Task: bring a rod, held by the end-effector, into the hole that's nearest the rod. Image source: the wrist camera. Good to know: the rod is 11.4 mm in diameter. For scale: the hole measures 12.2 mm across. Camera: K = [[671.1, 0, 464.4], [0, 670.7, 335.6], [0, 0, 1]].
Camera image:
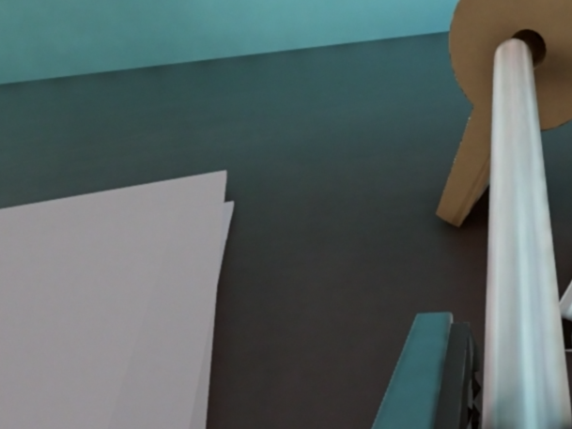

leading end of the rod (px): [512, 58]
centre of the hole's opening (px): [526, 50]
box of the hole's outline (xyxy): [507, 29, 546, 70]
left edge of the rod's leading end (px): [494, 58]
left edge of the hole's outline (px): [507, 48]
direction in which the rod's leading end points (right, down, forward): [0.04, -0.63, 0.78]
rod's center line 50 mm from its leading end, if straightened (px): [462, 109]
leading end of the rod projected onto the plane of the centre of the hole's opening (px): [518, 52]
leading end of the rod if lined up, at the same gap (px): [521, 55]

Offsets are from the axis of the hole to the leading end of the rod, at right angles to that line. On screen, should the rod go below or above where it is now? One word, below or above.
above

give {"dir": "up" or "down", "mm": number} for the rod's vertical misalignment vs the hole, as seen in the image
{"dir": "down", "mm": 1}

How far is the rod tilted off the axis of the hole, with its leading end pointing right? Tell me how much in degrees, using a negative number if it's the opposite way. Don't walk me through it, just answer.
-15

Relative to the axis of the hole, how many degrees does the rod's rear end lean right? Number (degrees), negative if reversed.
15

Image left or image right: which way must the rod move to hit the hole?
Image right

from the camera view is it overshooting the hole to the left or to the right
to the left

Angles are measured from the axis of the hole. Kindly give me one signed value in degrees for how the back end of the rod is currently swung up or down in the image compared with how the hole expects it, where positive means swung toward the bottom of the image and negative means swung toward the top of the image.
+2°

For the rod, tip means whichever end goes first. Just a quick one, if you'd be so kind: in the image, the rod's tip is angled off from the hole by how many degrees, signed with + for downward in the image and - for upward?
-2°
